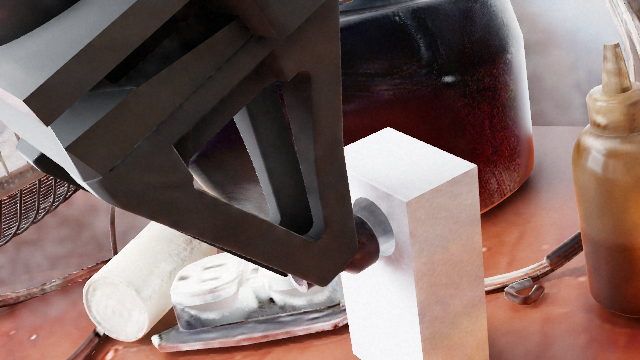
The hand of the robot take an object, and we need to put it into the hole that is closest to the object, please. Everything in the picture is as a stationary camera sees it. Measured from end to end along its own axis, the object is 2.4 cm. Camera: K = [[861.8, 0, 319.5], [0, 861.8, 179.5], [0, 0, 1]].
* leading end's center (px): (364,235)
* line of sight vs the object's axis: 63.0°

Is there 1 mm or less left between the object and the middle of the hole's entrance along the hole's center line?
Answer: no
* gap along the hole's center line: 3.2 mm
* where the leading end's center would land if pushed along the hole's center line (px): (373,231)

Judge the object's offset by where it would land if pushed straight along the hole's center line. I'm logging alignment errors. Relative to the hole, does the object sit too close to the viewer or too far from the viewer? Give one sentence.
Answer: It sits too far from the viewer.

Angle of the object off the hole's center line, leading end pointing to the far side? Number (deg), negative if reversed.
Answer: -0.9

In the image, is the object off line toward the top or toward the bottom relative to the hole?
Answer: Toward the bottom

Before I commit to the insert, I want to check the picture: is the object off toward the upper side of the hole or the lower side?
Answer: It's off toward the lower side in the picture.
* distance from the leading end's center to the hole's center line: 1.8 mm
